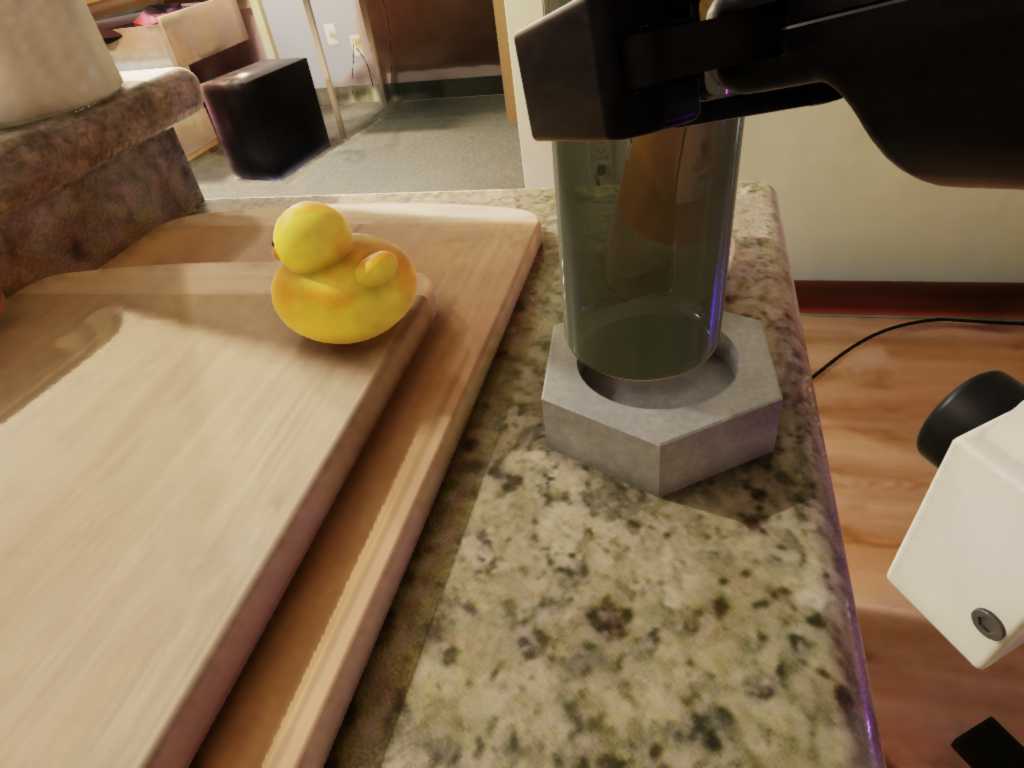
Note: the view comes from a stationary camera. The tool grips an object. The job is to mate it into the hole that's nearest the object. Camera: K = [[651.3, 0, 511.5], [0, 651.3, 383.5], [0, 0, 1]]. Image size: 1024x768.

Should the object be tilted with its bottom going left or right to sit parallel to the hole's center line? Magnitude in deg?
right, 1°
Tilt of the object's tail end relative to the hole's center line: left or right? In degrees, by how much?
right, 1°
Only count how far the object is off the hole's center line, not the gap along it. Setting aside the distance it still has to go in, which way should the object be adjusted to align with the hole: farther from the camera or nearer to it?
Nearer
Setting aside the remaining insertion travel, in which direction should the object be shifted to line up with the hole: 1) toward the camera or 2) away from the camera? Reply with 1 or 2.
1
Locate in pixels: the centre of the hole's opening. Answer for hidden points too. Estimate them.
(656, 357)
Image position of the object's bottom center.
(640, 341)
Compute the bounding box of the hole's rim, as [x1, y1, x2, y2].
[577, 314, 739, 409]
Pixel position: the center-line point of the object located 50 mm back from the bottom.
(642, 240)
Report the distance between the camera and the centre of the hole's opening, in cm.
30.0 cm
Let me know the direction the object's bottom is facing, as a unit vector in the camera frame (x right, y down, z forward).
[0.11, 0.78, 0.62]
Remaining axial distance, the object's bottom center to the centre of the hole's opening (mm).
3.7 mm
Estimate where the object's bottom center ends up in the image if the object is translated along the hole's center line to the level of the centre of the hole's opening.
(640, 347)
